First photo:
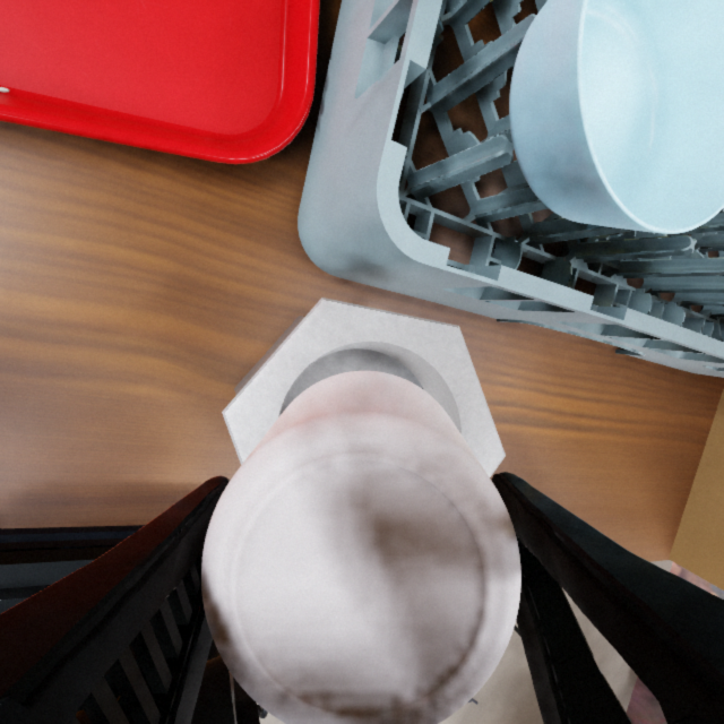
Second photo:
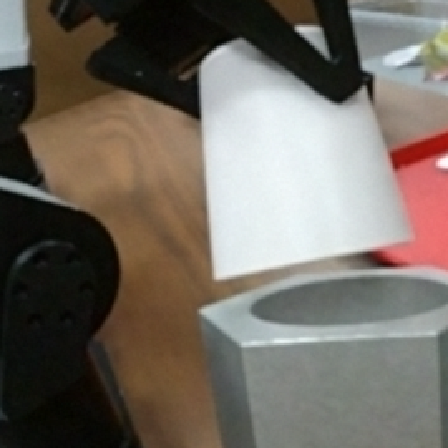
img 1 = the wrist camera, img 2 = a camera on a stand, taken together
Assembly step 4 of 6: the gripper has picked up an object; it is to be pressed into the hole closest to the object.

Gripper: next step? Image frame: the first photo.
Swing the object's rear end 11° right, pivoting on its leading end. Move the object 6.3 mm right and 11.3 mm up in the image. Then slide it straight in.
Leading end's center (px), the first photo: (364, 471)
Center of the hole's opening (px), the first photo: (372, 435)
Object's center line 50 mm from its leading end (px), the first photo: (362, 515)
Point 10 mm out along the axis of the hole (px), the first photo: (377, 438)
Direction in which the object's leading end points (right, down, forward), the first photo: [0.01, 0.05, 1.00]
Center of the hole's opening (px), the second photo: (352, 297)
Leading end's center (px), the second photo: (315, 260)
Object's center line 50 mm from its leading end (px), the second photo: (289, 132)
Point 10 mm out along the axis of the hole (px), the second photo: (350, 272)
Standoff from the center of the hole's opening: 16.0 mm
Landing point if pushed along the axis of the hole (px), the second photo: (319, 300)
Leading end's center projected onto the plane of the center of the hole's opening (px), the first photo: (357, 463)
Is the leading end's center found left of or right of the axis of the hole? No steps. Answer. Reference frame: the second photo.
Left
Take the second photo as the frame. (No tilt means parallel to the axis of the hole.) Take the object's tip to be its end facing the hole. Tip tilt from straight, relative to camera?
9° toward the camera.
